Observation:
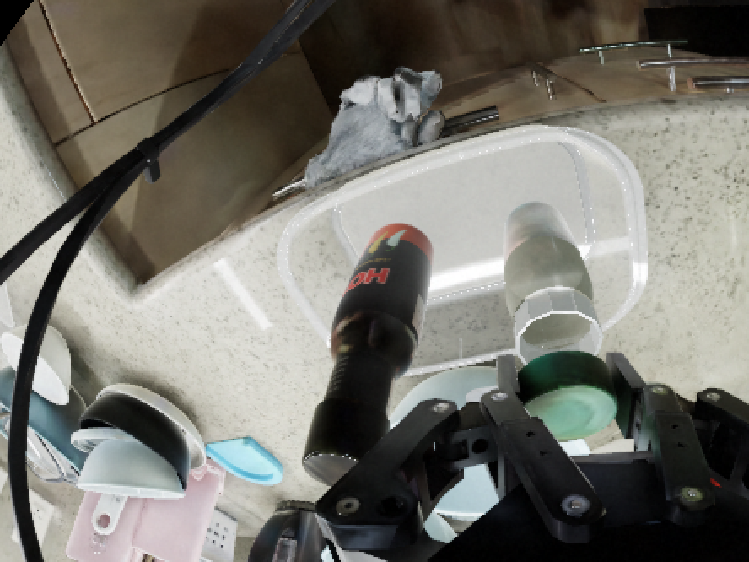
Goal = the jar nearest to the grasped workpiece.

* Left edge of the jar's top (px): [515, 352]

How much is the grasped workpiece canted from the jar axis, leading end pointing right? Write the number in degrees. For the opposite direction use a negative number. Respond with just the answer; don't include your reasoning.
0
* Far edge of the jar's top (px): [564, 373]

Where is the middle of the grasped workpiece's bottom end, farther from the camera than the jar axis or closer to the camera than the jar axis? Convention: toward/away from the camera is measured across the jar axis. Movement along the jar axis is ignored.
Farther

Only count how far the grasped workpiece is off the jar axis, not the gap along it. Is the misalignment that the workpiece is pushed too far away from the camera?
Yes
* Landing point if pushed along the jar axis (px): [558, 366]
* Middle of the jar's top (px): [559, 344]
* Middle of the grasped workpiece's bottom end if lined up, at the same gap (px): [562, 360]
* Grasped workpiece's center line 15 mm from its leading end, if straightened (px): [566, 412]
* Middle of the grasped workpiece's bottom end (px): [561, 383]
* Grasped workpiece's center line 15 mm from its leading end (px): [566, 412]
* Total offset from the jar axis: 14 mm
